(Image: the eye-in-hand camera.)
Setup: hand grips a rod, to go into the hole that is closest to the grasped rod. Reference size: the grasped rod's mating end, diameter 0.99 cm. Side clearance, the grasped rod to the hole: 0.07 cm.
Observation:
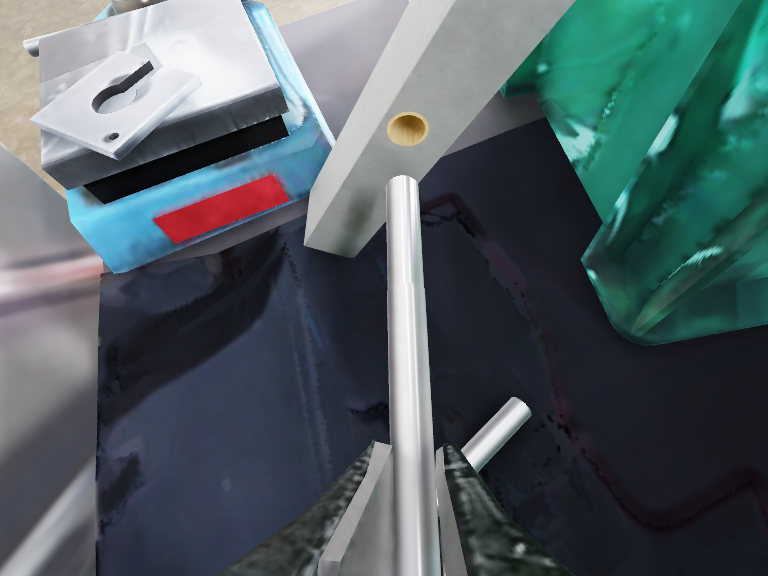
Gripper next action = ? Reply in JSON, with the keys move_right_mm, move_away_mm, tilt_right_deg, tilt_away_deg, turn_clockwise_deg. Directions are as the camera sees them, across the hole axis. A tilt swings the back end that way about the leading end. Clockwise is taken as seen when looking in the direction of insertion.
{"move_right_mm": 2.3, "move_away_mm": -1.7, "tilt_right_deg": -1, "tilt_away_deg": -6, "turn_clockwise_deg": 0}
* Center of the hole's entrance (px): (407, 129)
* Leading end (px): (401, 184)
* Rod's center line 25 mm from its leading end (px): (404, 257)
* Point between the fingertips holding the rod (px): (410, 439)
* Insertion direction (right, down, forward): [0.01, -0.88, 0.47]
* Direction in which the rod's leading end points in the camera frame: [-0.01, -0.93, 0.37]
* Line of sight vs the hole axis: 40 degrees
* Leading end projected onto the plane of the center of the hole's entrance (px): (401, 134)
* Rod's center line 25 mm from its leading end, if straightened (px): (403, 252)
